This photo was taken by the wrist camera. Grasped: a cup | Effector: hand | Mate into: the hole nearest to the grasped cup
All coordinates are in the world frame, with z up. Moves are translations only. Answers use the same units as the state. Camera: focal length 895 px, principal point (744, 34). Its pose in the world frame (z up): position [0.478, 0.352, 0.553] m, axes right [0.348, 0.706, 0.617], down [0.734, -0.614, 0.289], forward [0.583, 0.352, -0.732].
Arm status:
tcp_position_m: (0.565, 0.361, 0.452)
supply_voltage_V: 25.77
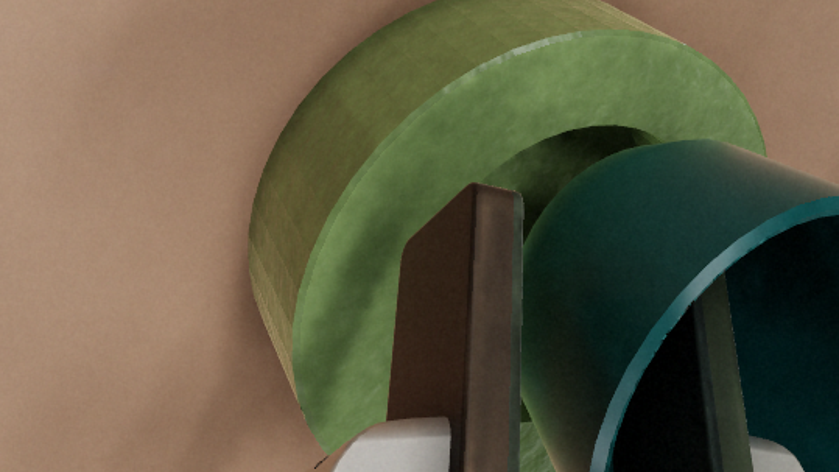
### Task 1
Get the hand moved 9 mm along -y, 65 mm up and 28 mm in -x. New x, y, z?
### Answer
(0.537, 0.352, 0.517)
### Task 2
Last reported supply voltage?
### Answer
25.77 V
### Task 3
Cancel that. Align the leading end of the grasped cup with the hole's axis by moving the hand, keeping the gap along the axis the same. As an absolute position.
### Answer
(0.567, 0.352, 0.452)
